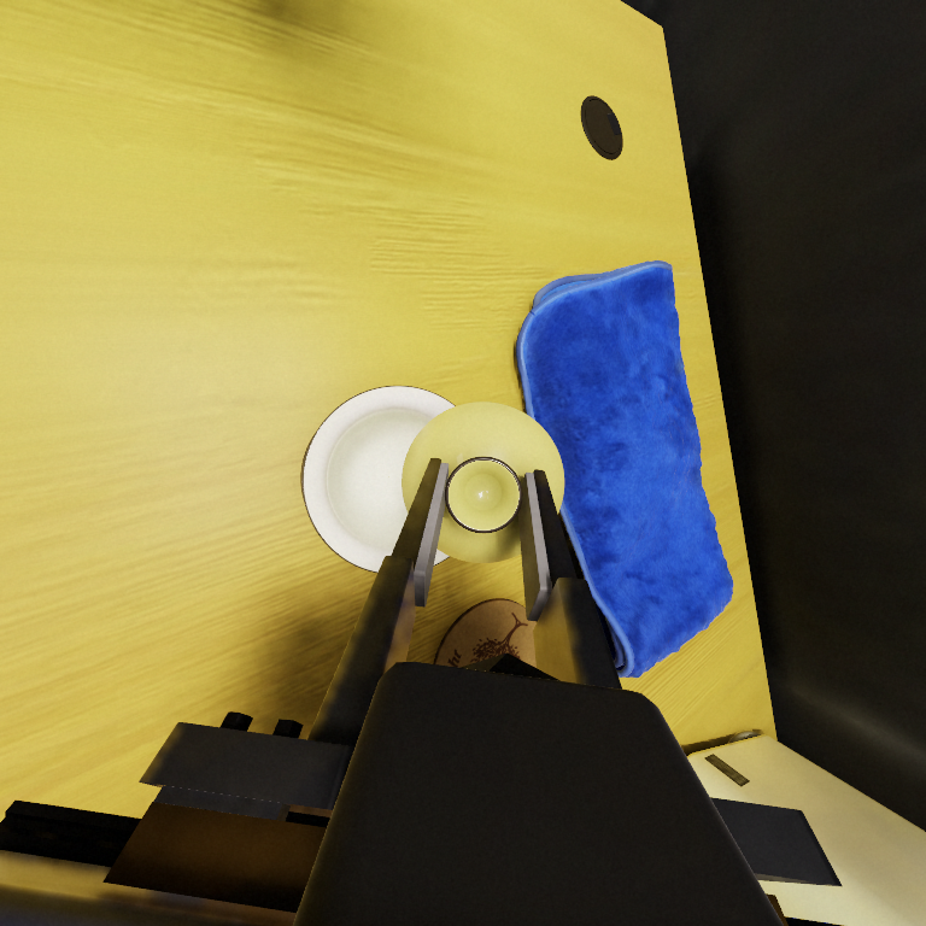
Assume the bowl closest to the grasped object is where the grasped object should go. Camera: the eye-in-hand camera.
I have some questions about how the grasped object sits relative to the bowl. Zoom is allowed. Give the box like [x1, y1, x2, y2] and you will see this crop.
[190, 260, 670, 740]
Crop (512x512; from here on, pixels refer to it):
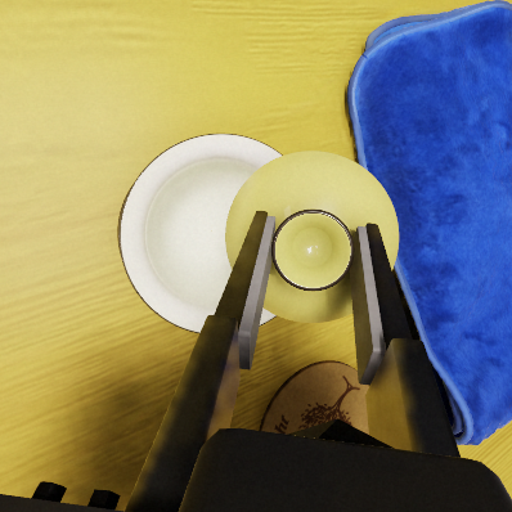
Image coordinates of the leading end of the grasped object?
(310, 238)
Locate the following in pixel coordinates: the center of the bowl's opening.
(233, 233)
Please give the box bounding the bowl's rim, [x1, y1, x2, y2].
[126, 139, 315, 330]
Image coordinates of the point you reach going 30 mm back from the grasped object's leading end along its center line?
(312, 249)
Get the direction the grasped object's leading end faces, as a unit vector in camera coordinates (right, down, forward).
[0.05, -0.07, 1.00]
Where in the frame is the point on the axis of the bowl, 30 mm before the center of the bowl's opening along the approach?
(254, 235)
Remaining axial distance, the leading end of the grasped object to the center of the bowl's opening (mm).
Hard to tell when looking along the axis: roughly 5 to 21 mm. A look from the side would help.
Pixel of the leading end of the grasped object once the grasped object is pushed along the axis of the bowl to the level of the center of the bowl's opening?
(292, 236)
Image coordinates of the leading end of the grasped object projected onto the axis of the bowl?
(245, 234)
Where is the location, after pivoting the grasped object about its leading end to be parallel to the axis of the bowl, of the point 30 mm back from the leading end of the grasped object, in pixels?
(351, 240)
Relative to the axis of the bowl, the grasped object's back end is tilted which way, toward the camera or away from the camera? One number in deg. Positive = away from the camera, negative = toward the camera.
-27
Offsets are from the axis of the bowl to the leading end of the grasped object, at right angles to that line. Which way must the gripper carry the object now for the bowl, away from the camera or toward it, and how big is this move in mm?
Toward the camera, 29.9 mm.
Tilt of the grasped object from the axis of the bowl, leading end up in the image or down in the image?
Up
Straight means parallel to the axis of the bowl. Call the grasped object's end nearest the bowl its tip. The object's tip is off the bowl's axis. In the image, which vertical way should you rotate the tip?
Down
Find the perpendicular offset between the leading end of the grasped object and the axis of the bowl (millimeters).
29.9 mm
